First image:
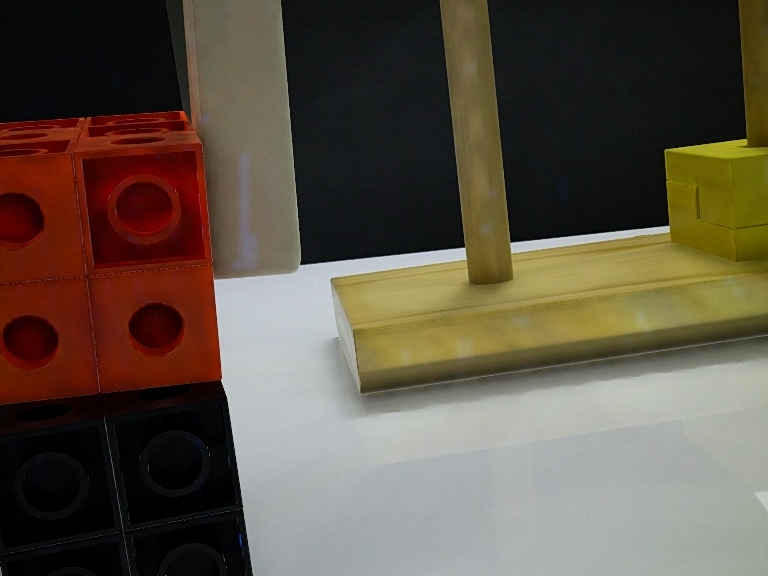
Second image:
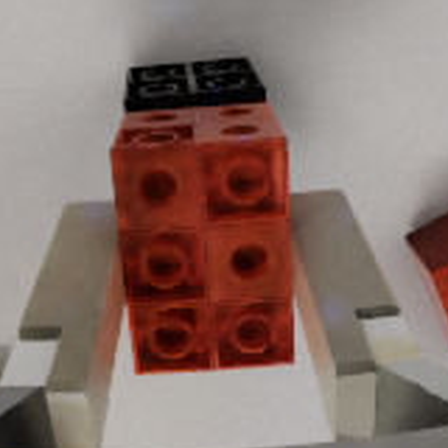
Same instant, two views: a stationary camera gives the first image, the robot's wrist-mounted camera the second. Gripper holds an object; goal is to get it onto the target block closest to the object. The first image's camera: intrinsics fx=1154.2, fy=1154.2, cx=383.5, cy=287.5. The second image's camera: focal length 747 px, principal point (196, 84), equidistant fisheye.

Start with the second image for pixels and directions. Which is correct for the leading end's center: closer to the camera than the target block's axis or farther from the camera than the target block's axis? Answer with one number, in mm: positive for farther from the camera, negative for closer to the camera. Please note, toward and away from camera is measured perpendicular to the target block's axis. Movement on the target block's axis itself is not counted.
3.2
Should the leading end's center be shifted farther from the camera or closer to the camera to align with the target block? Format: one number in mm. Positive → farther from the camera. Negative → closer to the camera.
-3.2
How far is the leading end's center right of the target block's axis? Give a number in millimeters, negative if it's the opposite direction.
-0.6
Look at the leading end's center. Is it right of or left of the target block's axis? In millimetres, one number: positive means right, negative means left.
-0.6
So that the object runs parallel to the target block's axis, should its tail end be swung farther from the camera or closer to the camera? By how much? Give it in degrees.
farther, 5 deg
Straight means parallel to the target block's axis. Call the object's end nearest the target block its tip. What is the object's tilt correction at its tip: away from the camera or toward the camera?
The tip needs 5° toward the camera.
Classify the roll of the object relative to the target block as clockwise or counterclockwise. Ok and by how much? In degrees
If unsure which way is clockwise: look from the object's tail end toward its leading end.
clockwise, 1 deg
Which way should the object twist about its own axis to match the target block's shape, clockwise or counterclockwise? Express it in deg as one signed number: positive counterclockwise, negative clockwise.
1
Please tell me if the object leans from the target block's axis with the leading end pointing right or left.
right
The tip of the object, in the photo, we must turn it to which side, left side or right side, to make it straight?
left
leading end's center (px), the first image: (103, 344)
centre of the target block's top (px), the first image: (106, 375)
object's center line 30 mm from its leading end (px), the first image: (85, 180)
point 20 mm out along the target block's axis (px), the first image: (88, 266)
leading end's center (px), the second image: (204, 208)
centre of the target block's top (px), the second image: (203, 190)
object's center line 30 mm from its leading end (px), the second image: (206, 251)
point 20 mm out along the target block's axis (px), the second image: (209, 220)
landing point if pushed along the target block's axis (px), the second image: (203, 201)
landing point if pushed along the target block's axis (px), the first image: (108, 371)
